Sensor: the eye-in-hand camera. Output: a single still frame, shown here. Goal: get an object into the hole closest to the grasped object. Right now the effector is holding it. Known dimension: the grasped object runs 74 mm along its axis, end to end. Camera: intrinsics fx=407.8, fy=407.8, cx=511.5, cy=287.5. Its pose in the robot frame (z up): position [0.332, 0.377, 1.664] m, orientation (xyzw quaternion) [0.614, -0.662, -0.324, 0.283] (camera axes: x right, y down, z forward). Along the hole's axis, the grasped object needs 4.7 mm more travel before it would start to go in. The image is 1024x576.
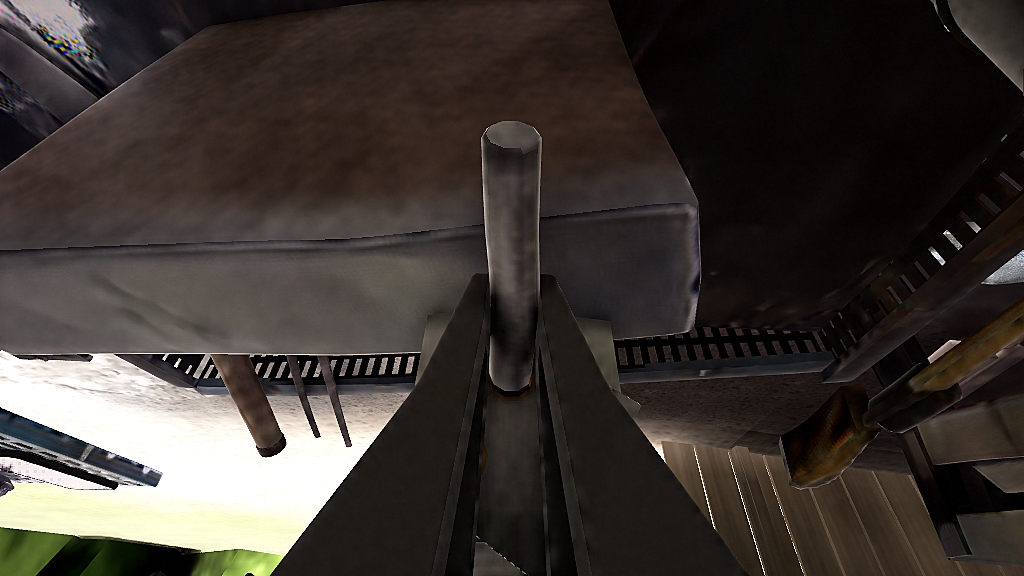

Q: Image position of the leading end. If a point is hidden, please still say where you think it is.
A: (510, 374)

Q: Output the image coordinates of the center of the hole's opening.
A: (510, 376)

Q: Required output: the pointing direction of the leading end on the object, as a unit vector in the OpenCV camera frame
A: [-0.02, 0.61, 0.80]

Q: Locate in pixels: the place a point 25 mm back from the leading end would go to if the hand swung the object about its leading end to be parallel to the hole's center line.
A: (512, 344)

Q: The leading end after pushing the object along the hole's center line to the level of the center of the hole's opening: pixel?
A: (510, 378)

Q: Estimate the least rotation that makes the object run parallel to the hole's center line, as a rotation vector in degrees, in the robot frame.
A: [-1, -10, -1]

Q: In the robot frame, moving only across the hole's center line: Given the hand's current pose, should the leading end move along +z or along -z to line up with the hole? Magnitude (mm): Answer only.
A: 0.5 mm -z

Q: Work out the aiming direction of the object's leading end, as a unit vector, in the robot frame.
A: [-0.99, 0.10, -0.03]

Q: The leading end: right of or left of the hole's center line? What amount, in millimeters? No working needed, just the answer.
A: 0.1 mm left

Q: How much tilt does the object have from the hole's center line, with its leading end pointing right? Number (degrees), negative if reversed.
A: 0

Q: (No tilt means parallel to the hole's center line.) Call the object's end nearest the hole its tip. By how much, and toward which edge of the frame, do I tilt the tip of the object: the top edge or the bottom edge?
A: 10° toward the top edge

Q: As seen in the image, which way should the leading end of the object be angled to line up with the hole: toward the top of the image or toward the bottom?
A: top
